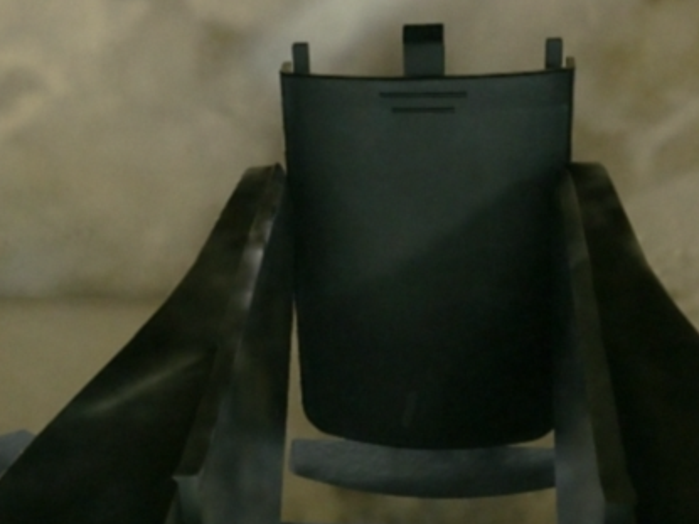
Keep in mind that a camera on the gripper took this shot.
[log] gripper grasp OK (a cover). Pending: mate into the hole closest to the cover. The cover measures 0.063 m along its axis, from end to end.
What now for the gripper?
Swing the cover's rear end 6° towards the camera, pivoting on its leading end. Shift the cover 1.5 mm towards the camera. Then push it straight in.
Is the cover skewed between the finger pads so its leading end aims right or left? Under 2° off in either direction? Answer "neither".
neither
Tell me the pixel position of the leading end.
(430, 439)
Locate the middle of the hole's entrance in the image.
(427, 470)
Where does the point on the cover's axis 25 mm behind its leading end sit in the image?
(427, 287)
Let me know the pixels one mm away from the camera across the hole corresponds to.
4.3
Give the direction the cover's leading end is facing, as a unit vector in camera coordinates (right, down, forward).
[0.06, 0.90, 0.44]
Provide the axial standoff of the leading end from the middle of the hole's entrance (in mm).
4.6
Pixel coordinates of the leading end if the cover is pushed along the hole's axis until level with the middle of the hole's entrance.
(430, 463)
